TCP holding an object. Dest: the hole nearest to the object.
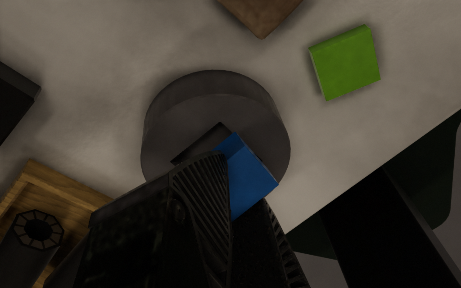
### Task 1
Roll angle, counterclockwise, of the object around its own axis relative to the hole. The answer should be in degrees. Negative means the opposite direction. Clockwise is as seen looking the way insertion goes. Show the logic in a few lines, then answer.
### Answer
Across its leading end, its midline runs from (204, 188) to (252, 150)
Matched to the hole, that would run from (206, 190) to (250, 148)
So it's rolled about 5° clockwise
=> -5
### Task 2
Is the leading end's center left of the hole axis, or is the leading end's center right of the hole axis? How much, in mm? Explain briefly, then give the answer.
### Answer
Leading end at (228, 169), hole at (217, 161)
Gap along the axis ≈ 6.8 mm
Pushed straight in, it lands at (226, 159)
Its miss has a component of 9.6 px right
Scale that way ≈ 2.46 px/mm
Offset = 9.6 / 2.46 = 3.9 mm
=> Right, 3.9 mm
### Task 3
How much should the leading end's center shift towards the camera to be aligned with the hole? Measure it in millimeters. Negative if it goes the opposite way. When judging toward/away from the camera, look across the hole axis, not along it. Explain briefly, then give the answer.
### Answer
Leading end at (228, 169), hole at (217, 161)
Gap along the axis ≈ 6.8 mm
Pushed straight in, it lands at (226, 159)
Its miss has a component of 0.3 px closer to the camera
Scale that way ≈ 1.96 px/mm
Offset = 0.3 / 1.96 = 0.2 mm
=> -0.2
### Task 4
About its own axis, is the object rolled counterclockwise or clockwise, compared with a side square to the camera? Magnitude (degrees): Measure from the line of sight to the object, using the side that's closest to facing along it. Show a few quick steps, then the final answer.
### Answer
Across its leading end, its midline runs from (204, 188) to (252, 150)
Square to the camera, that would run from (201, 184) to (255, 155)
So it's rolled about 13° counterclockwise
=> Counterclockwise, 13 degrees
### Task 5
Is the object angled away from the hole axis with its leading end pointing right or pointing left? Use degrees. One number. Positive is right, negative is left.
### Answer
-10
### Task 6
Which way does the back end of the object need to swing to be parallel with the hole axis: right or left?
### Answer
Left
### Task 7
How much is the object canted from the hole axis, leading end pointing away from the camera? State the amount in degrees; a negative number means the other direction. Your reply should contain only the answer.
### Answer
5
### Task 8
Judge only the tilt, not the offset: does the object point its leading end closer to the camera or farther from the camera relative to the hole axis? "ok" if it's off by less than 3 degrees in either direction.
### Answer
Farther
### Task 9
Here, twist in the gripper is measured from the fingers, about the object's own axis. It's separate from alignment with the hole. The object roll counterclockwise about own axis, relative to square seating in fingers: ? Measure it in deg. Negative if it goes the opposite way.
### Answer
1
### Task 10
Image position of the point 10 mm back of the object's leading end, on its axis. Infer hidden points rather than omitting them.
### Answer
(235, 183)
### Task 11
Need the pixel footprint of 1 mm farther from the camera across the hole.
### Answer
2.0
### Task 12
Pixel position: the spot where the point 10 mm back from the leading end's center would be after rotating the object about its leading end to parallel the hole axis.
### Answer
(231, 186)
